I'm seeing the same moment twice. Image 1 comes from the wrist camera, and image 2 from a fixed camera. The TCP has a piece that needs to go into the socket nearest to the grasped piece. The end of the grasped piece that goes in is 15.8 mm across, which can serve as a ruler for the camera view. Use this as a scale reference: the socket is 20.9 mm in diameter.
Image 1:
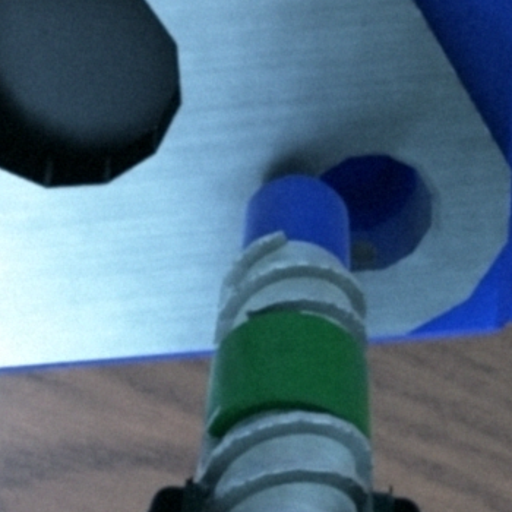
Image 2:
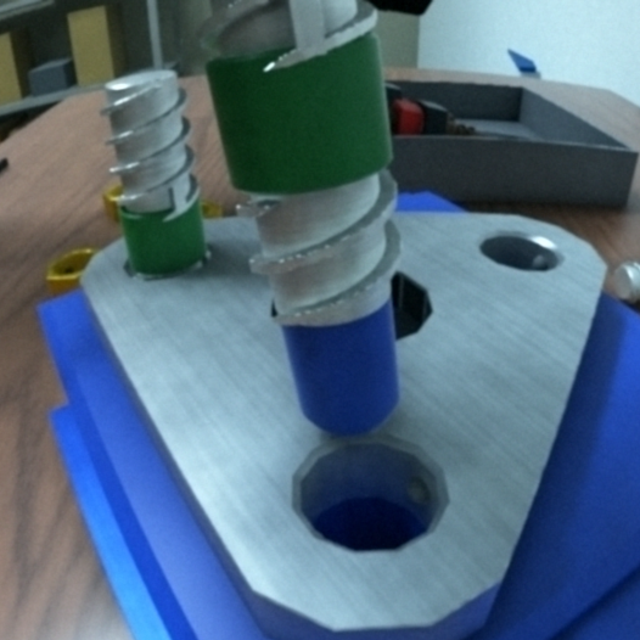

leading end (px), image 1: (296,210)
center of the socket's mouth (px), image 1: (368,218)
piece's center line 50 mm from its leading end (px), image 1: (287,432)
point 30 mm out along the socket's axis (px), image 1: (401,319)
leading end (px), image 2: (351,410)
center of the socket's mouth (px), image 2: (369,488)
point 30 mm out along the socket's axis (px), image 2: (376,317)
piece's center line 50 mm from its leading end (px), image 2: (296,82)
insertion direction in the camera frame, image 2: [-0.01, 0.67, 0.74]
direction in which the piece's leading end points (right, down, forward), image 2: [0.12, 0.71, 0.69]
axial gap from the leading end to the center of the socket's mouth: 4 mm
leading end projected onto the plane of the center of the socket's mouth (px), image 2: (351,429)
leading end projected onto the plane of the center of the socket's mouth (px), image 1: (293,198)
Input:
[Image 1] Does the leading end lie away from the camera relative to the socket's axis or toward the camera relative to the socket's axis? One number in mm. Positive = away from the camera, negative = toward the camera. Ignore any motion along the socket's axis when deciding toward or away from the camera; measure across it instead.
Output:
-7
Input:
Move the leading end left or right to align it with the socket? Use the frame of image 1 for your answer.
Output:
right
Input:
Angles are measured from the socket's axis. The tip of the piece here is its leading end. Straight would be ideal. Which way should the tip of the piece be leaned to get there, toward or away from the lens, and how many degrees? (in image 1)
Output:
Away from the lens, 3°
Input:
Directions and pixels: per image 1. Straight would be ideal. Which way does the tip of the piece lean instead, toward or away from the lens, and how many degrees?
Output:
Toward the lens, 3°
